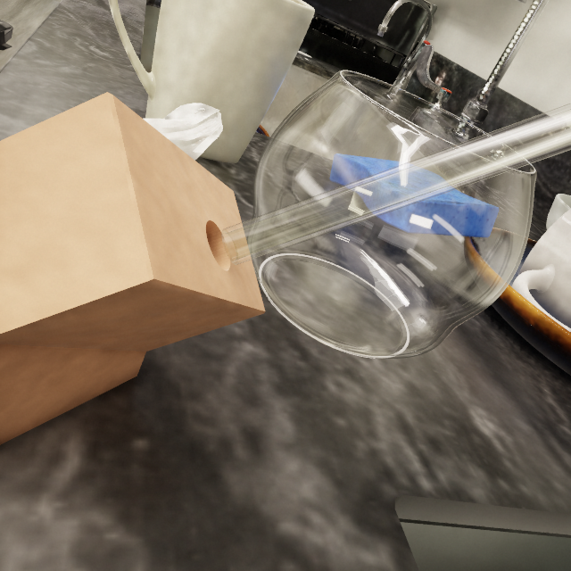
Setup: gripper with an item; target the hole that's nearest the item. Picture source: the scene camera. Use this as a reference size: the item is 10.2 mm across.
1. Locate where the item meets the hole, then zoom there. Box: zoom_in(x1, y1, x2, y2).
zoom_in(190, 170, 350, 330)
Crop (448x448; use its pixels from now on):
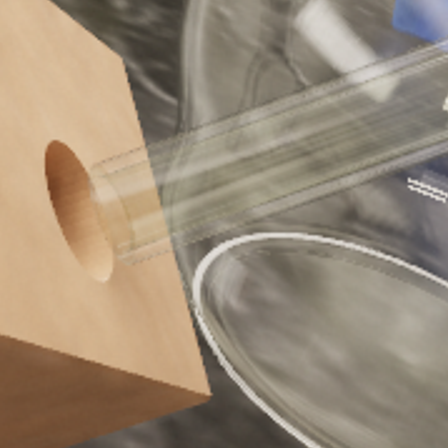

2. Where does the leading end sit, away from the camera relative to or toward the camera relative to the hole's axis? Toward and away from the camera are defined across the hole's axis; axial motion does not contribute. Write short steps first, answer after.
Leading end at [111, 215], hole at [80, 210]
Gap along the axis ≈ 1.6 mm
Pushed straight in, it lands at [95, 220]
Its miss has a component of 11.3 px away from the camera
Scale that way ≈ 3.31 px/mm
Offset = 11.3 / 3.31 = 3.4 mm
So: away

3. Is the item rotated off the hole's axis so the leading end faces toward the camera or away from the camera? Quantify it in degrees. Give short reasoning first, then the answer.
Leading end at [111, 215]
20 mm back along its center line: [305, 146]
If it were straight, that would be at [305, 145]
The difference has a component of 0.1 px toward the camera
At about 1.88 px/mm, that's 0.1 / 1.88 = 0.1 mm
Its rear end leans asin(0.1 / 20) = 0° that way
So: 0°
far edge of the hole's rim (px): [101, 203]
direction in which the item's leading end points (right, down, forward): [-0.92, 0.30, 0.23]
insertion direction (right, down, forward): [-0.92, 0.31, 0.23]
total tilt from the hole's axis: 0°
